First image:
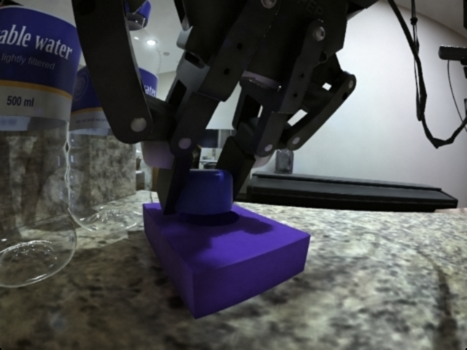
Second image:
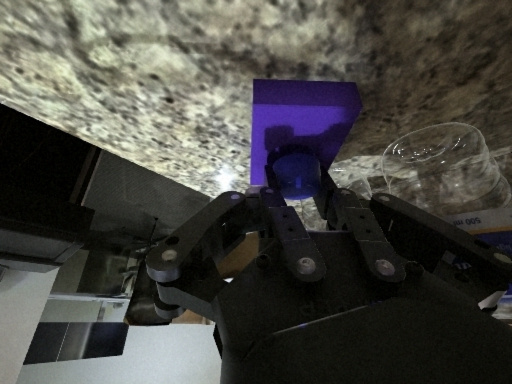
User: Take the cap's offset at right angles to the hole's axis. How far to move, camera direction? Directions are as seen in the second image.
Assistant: 2 mm toward the camera.
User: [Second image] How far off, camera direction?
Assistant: 2 mm too far from the camera.
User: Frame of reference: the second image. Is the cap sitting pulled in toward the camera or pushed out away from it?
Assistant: Pushed out away from the camera, 2 mm.
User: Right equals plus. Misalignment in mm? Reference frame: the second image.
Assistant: 3 mm
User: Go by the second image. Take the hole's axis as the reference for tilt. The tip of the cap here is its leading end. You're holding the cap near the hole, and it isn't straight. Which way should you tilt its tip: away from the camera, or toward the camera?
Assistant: away
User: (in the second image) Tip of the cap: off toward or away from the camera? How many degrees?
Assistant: Toward, 3.3°
